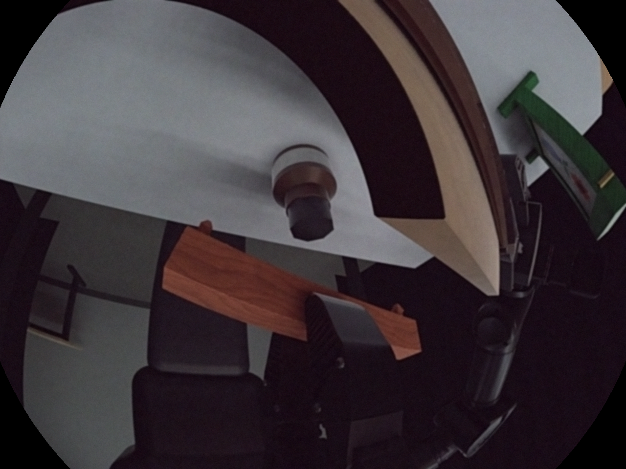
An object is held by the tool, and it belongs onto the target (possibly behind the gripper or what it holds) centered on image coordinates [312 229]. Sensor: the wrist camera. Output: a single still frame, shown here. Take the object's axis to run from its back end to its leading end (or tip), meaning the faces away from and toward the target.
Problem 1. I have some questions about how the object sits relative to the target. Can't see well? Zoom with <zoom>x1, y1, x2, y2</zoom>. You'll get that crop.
<zoom>160, 110, 480, 430</zoom>
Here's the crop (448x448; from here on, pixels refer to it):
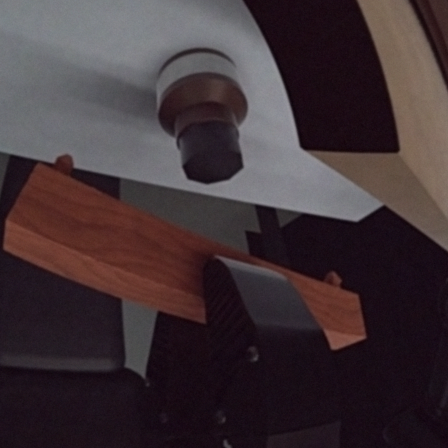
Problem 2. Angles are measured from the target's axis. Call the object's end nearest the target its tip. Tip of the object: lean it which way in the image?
Left
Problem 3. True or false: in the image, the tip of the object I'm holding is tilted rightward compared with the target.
True
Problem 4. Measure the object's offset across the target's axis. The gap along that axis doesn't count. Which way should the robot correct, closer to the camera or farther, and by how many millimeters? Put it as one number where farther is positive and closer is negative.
+3.6 mm
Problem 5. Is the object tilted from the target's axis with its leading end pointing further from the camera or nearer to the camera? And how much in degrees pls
14° further
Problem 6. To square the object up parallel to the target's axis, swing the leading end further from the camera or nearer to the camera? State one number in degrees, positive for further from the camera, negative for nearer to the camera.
-14
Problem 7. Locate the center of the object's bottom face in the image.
[224, 229]
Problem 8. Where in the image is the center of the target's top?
[213, 167]
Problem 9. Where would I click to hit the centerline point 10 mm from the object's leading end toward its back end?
[223, 248]
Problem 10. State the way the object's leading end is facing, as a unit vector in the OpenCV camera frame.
[0.04, -0.69, 0.73]
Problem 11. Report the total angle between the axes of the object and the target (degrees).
17
